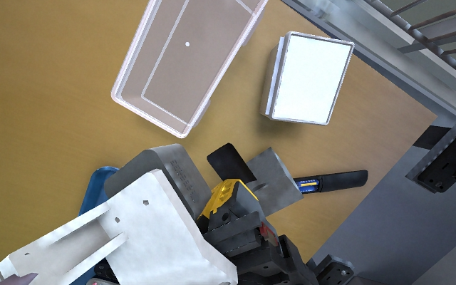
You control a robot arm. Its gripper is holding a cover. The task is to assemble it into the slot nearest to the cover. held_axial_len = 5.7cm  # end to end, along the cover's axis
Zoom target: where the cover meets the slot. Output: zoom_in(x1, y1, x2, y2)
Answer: zoom_in(180, 130, 280, 230)
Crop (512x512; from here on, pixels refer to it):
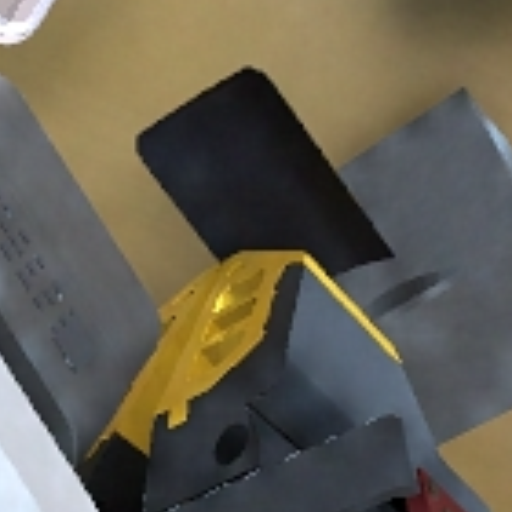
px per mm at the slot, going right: 4.0
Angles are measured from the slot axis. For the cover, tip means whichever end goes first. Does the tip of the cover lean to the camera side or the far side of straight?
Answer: It leans to the camera side, by 5°.
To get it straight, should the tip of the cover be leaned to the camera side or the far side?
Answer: Lean it 5° to the far side.
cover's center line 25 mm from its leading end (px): (270, 205)
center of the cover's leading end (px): (329, 284)
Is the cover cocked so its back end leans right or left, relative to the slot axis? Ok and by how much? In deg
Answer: 6° right
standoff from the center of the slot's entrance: 15 mm
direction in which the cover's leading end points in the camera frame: [0.57, 0.80, 0.18]
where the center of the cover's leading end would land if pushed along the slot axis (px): (366, 322)
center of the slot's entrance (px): (391, 299)
